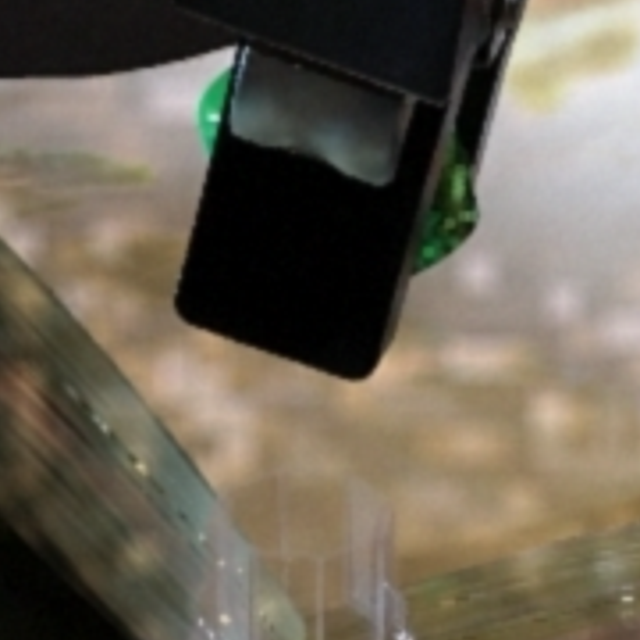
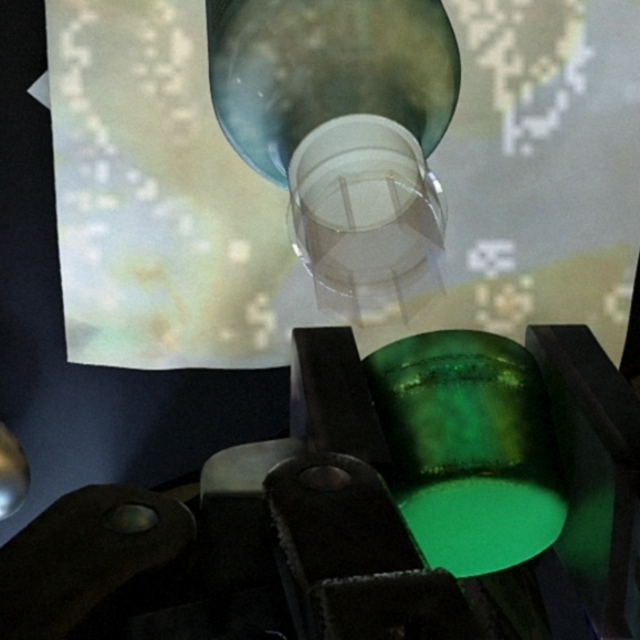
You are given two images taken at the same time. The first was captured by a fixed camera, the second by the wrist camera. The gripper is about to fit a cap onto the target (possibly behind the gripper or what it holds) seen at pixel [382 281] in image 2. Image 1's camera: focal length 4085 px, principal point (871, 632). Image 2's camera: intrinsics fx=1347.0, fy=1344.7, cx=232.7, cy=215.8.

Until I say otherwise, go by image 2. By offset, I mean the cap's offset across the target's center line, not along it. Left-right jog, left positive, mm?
4 mm

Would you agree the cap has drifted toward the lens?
Yes

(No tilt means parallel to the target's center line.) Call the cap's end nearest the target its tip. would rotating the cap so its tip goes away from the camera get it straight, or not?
yes

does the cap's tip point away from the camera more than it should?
no
